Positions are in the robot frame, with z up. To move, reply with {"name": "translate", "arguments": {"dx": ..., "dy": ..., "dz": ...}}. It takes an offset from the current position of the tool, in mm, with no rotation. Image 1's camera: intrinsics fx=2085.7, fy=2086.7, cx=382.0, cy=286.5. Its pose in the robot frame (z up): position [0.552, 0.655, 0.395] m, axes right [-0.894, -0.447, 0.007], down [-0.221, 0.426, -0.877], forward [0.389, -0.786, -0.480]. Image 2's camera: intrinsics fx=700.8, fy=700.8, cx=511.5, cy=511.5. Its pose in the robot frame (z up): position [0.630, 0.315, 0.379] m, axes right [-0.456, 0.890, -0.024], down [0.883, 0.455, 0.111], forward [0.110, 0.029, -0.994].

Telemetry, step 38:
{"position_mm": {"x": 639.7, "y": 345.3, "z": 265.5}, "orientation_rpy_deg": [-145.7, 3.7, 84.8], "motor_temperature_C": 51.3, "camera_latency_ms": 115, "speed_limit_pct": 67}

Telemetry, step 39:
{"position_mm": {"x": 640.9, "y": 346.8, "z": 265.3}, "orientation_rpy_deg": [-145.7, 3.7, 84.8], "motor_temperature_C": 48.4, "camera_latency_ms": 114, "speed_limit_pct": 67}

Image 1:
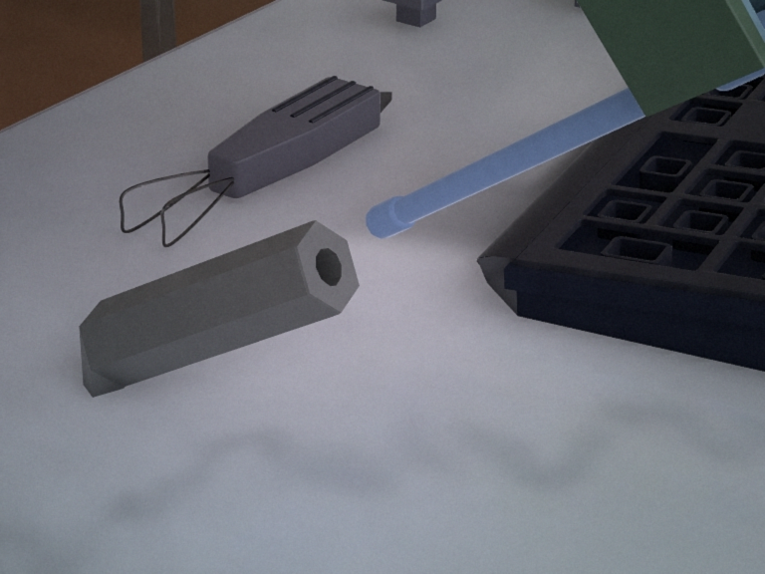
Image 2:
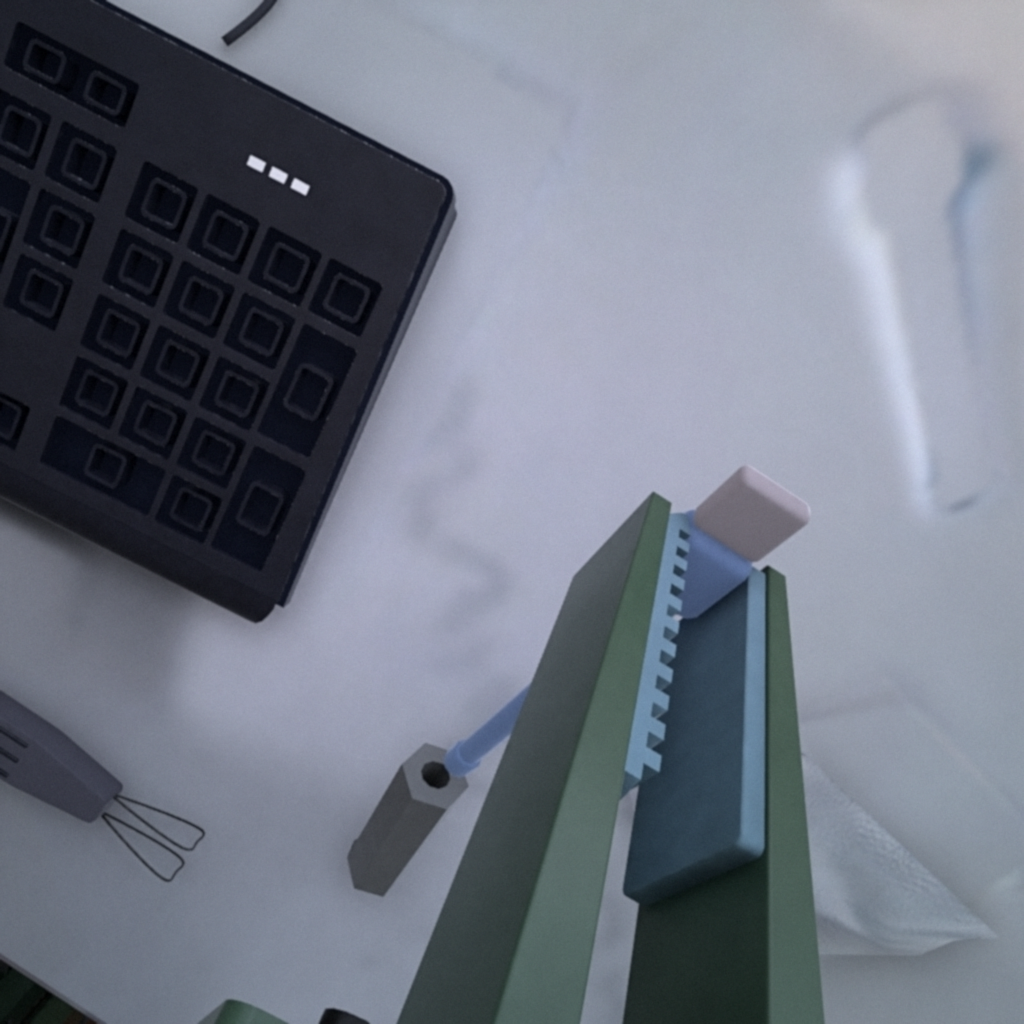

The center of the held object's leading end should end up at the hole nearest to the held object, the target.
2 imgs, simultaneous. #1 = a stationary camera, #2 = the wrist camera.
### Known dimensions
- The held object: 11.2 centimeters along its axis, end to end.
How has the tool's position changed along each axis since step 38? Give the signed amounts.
{"x": 1.2, "y": 1.5, "z": -0.2}
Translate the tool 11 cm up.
{"name": "translate", "arguments": {"dx": 0.0, "dy": 0.0, "dz": 110.0}}
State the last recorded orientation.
[-145.7, 3.7, 84.8]
